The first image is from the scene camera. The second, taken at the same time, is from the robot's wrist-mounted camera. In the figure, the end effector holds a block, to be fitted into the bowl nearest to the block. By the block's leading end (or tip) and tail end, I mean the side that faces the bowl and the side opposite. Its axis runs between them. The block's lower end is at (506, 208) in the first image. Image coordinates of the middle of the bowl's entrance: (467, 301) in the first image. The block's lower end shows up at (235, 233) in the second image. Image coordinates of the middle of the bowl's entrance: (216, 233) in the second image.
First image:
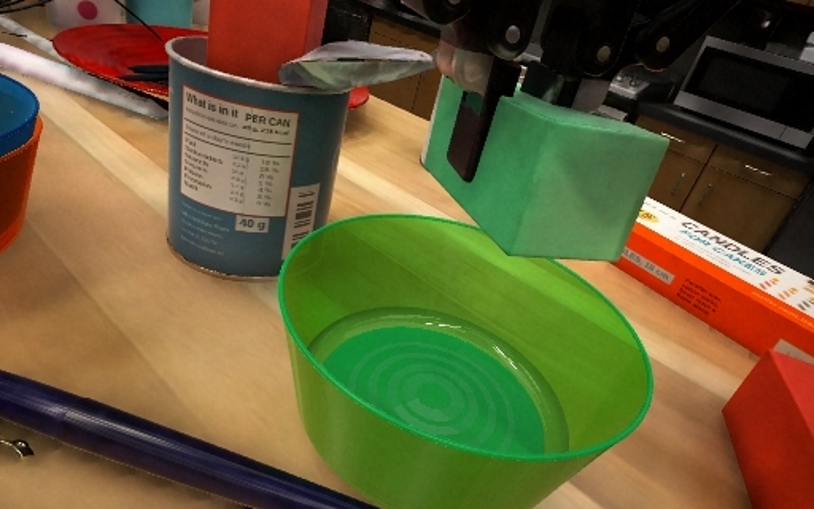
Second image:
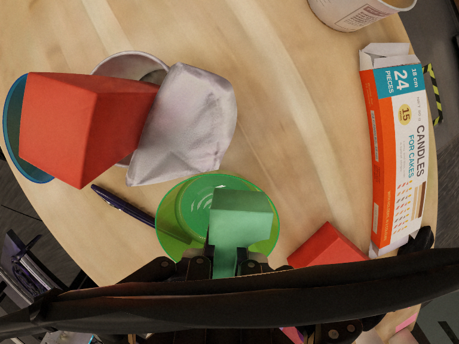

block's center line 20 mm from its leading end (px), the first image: (524, 151)
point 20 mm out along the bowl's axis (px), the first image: (486, 248)
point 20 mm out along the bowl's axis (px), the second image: (215, 247)
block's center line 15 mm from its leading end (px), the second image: (235, 243)
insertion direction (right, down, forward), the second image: [0.00, -0.33, 0.94]
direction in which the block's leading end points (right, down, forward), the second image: [0.00, -0.27, 0.96]
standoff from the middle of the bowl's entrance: 25.0 mm
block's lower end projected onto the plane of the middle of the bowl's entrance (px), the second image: (234, 216)
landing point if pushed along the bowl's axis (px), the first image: (484, 269)

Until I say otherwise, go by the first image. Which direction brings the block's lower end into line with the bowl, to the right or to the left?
left

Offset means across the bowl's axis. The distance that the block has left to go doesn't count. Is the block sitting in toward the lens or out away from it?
out

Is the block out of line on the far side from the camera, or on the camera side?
On the far side from the camera, 24.7 mm.

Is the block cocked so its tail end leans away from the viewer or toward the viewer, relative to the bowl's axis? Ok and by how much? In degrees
3° away

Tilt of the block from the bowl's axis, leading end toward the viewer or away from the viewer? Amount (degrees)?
3° toward
